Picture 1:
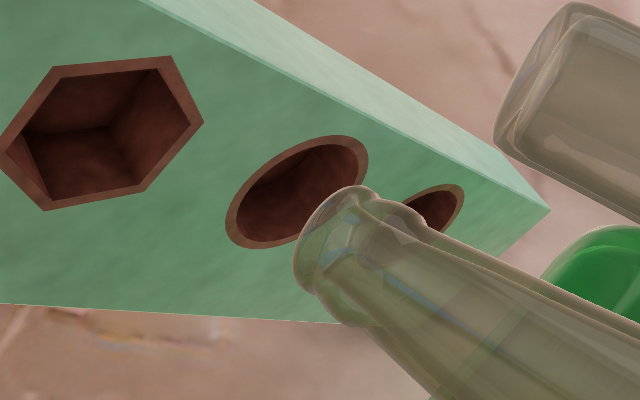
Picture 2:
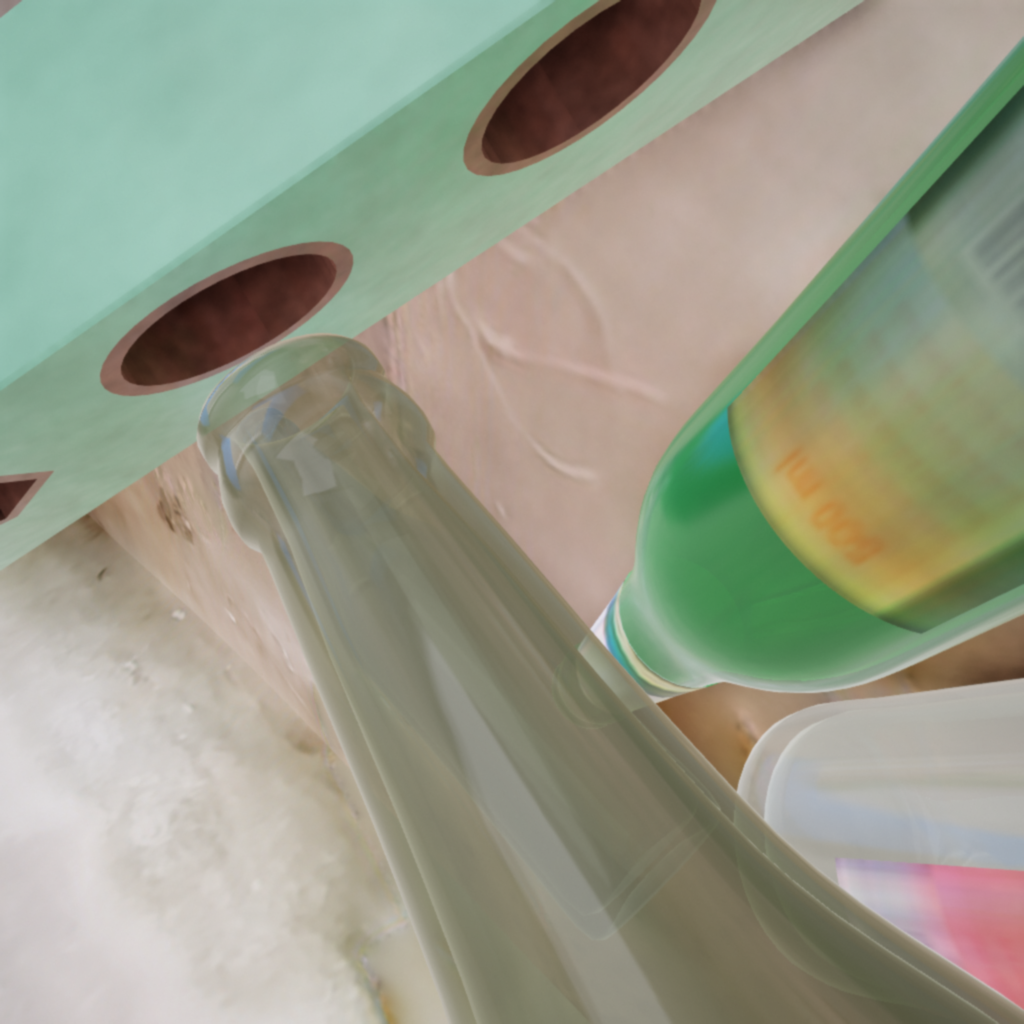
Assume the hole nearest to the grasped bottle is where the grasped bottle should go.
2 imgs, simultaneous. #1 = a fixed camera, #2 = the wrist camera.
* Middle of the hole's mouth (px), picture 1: (299,195)
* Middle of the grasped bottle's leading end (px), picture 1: (328,233)
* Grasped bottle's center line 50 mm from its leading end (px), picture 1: (519,362)
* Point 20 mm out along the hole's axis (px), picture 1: (342,260)
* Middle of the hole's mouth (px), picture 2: (234,323)
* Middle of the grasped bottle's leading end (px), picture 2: (285,396)
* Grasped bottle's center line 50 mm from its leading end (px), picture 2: (477,702)
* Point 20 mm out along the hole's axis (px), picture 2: (310,446)
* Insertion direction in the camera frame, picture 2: [-0.52, -0.85, -0.05]
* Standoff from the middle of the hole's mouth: 12.3 mm
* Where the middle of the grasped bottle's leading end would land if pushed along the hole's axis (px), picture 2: (237,319)
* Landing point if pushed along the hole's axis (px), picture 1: (302,194)

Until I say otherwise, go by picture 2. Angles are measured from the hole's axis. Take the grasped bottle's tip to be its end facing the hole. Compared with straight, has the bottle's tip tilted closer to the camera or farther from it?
Farther from the camera.

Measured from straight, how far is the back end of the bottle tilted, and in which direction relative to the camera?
19.6°, toward the camera

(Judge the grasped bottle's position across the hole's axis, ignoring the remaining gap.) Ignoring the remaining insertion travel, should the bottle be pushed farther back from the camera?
Yes.

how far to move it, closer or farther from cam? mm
farther, 0.7 mm

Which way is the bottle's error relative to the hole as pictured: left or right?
Right

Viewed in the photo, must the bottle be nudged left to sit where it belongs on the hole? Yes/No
Yes
